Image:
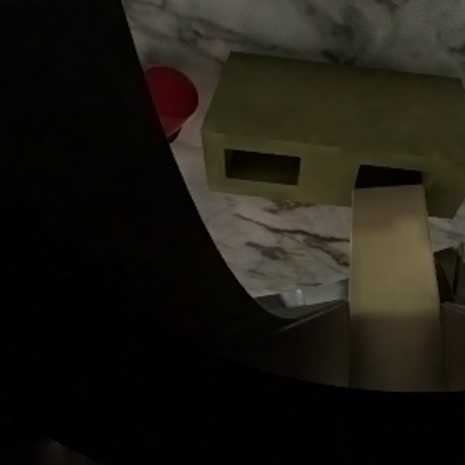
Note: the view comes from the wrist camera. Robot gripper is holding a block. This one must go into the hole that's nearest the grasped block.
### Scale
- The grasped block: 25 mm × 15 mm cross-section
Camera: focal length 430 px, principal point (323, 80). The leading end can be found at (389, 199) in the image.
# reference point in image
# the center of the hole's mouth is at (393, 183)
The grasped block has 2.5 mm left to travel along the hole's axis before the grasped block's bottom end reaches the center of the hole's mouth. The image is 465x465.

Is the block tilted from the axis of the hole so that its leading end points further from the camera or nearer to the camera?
further
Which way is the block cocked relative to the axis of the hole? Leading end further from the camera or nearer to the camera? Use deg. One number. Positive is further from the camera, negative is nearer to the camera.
6.2
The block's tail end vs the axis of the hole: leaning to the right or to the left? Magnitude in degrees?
left, 0.2°
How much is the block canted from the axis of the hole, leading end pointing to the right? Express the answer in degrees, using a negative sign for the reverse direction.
0.2
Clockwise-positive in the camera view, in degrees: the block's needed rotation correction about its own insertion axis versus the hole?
17.2°
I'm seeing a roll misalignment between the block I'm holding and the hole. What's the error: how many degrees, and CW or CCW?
17.2° CCW
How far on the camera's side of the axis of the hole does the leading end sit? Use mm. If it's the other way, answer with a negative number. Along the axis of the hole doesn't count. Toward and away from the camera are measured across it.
-6.4
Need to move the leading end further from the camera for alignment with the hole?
no
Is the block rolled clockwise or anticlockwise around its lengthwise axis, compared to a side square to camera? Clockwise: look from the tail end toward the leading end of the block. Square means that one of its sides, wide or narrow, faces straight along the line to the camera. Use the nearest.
anticlockwise
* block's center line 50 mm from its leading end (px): (397, 348)
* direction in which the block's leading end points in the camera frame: [0.08, -0.56, 0.82]
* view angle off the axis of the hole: 53.8°
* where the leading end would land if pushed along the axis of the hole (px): (389, 193)
